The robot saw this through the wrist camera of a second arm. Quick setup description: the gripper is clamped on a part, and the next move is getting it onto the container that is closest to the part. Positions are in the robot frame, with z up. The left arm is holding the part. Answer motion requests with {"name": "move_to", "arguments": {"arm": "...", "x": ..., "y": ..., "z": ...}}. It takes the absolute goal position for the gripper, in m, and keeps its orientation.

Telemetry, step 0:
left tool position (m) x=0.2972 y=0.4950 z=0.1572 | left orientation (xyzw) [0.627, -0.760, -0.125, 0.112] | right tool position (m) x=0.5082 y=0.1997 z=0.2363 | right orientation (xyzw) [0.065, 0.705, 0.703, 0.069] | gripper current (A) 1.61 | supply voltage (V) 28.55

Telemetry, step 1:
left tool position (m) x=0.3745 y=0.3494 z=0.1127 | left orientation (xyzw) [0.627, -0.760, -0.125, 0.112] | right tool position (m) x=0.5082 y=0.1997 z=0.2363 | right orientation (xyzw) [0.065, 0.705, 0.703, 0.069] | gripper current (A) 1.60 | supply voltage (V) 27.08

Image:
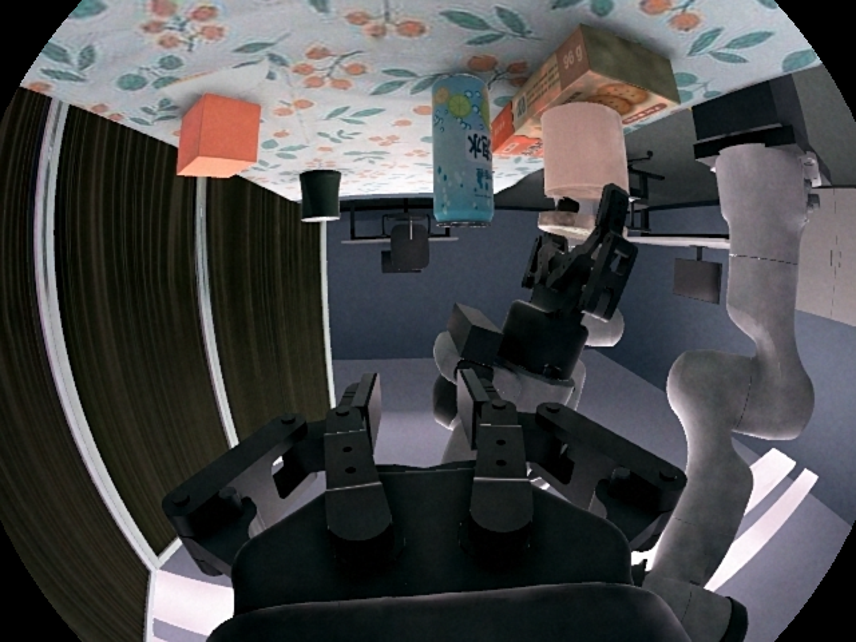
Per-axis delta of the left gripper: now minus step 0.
x=0.0773 y=-0.1456 z=-0.0445

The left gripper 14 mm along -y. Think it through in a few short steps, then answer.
Now at x=0.3745 y=0.3494 z=0.1127
Move by x=0.0000 y=-0.0140 z=0.0000
x: 0.3745 + 0.0000 = 0.3745
y: 0.3494 - 0.0140 = 0.3354
z: 0.1127 + 0.0000 = 0.1127
=> {"name": "move_to", "arguments": {"arm": "left", "x": 0.3745, "y": 0.3354, "z": 0.1127}}
